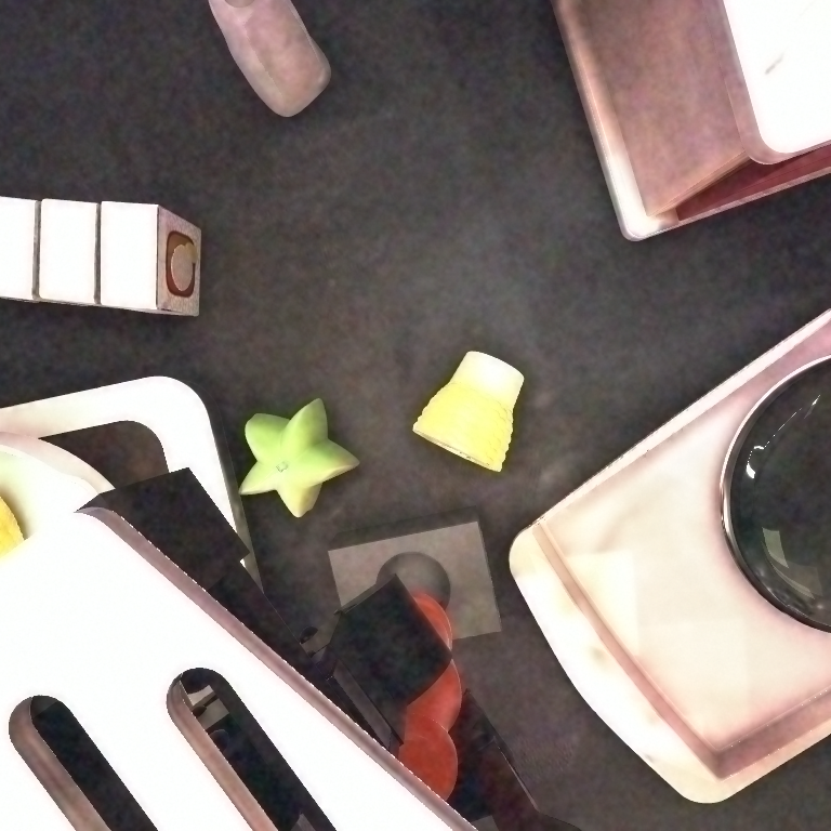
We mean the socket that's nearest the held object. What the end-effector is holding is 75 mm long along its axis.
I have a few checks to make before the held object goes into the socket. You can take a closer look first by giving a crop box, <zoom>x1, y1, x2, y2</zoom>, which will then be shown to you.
<zoom>230, 411, 650, 831</zoom>
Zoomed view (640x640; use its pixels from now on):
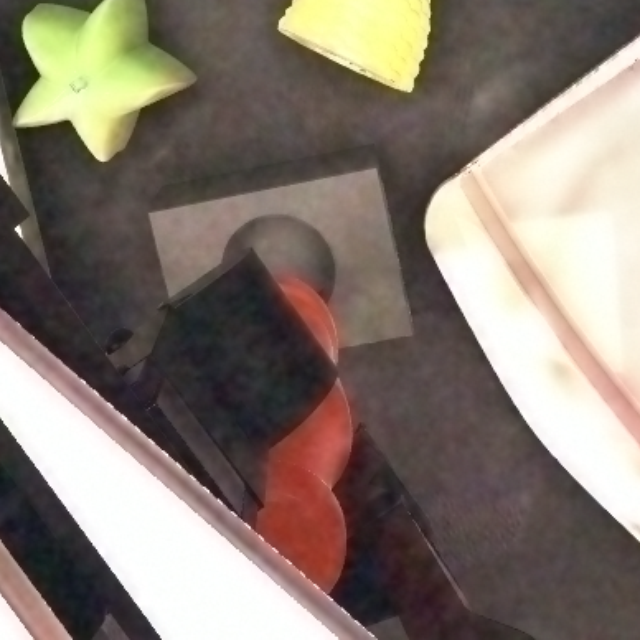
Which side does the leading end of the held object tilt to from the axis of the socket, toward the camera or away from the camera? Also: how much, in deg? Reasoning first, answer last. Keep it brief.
Leading end at [271, 336]
50 mm back along its center line: [271, 458]
If it were straight, that would be at [252, 478]
The difference has a component of 22.6 px toward the camera
At about 5.45 px/mm, that's 22.6 / 5.45 = 4.1 mm
Its tail end leans asin(4.1 / 50) = 5° that way, so its leading end points away from the camera
=> away, 5°
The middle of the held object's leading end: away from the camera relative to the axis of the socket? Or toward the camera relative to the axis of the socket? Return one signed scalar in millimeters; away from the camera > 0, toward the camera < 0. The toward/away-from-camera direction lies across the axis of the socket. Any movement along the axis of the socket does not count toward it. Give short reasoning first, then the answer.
Leading end at [271, 336], socket at [278, 271]
Gap along the axis ≈ 35.0 mm
Pushed straight in, it lands at [280, 272]
Its miss has a component of 1.0 px away from the camera
Scale that way ≈ 3.58 px/mm
Offset = 1.0 / 3.58 = 0.3 mm
=> 0.3
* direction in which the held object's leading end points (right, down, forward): [-0.01, -0.04, 1.00]
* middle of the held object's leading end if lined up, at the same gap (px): [269, 334]
